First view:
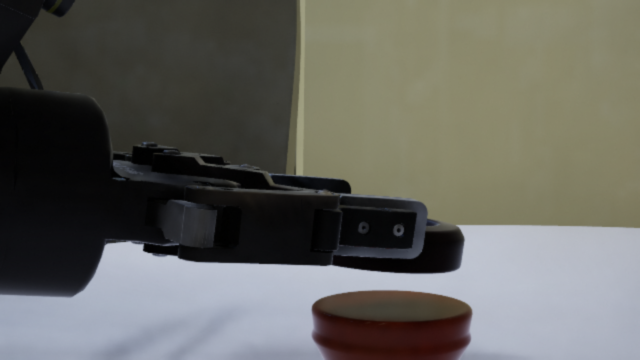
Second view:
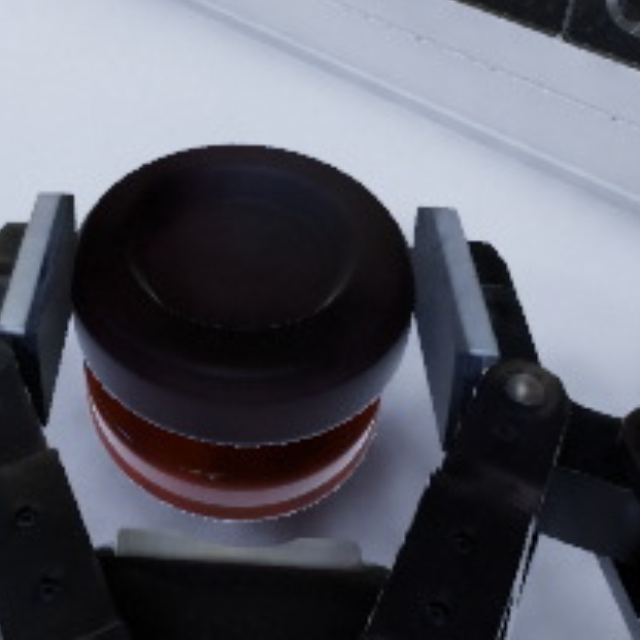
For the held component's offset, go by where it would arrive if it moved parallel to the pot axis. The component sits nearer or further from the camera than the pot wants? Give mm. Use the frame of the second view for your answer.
Nearer, 6.9 mm.
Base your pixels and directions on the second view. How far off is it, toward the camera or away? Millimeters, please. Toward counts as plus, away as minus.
+6.9 mm
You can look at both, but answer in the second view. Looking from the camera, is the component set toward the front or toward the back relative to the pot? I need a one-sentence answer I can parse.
It is set toward the front.
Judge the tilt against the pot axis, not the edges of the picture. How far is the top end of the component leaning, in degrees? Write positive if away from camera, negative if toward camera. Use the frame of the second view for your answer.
+5°
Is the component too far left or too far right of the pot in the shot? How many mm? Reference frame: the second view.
Right, 1.0 mm
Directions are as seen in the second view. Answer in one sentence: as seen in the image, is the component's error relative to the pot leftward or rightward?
Its error is rightward.
